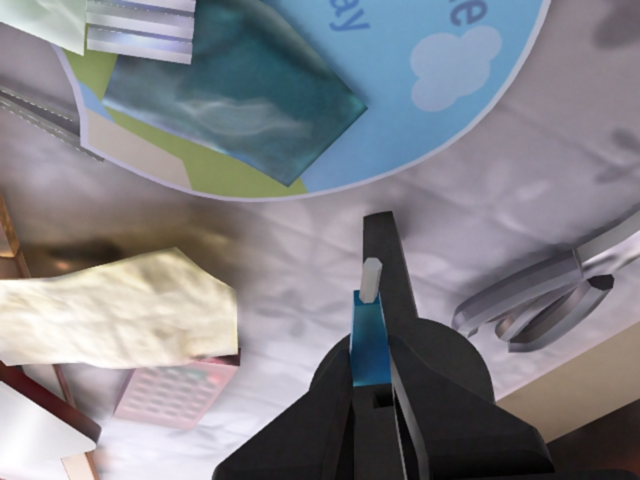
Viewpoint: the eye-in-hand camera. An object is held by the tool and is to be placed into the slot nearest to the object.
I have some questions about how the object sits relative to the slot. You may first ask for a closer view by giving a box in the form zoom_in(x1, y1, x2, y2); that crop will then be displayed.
zoom_in(210, 240, 440, 470)
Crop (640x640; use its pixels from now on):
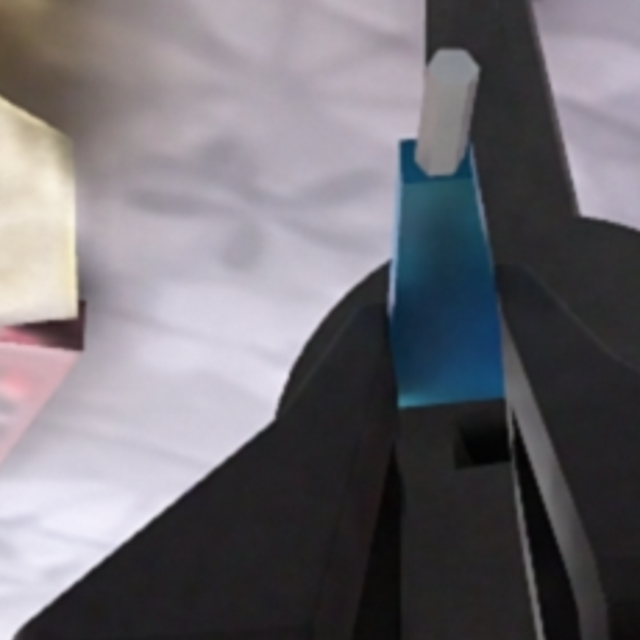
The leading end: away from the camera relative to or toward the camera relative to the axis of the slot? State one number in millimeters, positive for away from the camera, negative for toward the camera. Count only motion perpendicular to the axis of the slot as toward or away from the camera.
-7.1
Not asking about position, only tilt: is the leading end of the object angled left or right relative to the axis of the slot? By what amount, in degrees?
Left, 11.2 deg
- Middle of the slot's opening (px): [517, 431]
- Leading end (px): [449, 385]
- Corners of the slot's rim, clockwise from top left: [450, 414], [580, 394], [588, 450], [454, 469]
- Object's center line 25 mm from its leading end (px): [444, 251]
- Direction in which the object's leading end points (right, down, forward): [0.08, 0.66, 0.74]
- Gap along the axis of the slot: 27.1 mm
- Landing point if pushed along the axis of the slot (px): [500, 499]
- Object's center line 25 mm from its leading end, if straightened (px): [391, 257]
